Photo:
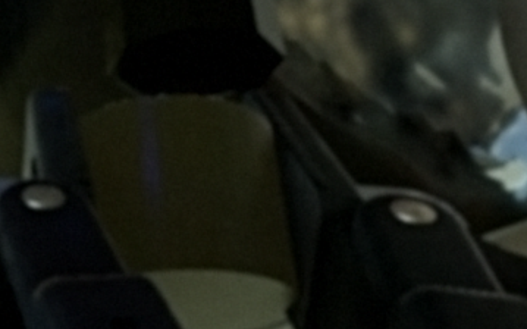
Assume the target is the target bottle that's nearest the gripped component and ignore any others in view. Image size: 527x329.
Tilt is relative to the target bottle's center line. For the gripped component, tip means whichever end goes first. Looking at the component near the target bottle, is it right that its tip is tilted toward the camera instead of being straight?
No

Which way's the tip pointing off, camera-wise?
Away from the camera.

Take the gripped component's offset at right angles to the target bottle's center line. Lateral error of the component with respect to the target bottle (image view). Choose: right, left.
Left

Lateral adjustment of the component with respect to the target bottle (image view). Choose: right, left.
Right

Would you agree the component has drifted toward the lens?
No

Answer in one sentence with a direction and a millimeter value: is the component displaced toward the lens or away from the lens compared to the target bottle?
It is displaced 5.2 mm away from the lens.
